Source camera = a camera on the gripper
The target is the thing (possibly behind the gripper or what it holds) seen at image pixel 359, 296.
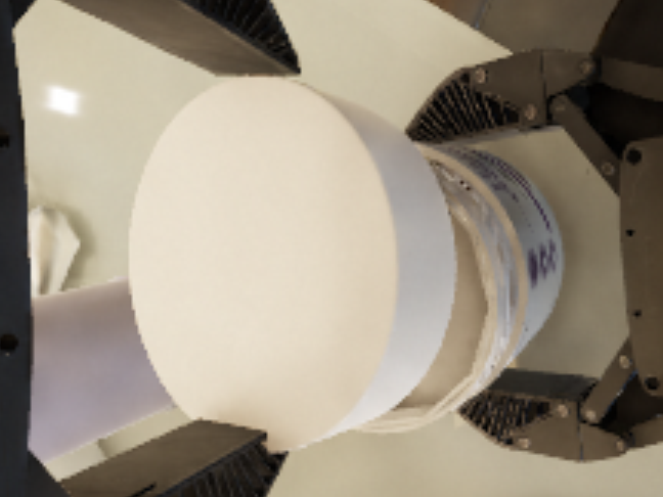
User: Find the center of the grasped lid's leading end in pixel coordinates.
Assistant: (314, 264)
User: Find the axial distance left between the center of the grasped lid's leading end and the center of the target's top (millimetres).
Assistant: 10 mm
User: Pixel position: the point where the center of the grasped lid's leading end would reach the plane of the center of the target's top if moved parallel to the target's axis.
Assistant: (333, 259)
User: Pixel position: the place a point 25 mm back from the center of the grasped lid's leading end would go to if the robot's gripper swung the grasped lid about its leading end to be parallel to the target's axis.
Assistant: (258, 279)
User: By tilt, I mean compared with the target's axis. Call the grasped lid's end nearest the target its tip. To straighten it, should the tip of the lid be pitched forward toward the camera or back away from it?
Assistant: The tip should be pitched back away from the camera.
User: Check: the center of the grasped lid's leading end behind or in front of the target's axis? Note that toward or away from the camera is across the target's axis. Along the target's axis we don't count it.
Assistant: behind
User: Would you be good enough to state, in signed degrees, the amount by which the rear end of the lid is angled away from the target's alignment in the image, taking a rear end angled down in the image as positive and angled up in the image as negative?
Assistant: -10°
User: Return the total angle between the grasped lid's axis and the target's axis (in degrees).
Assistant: 11°
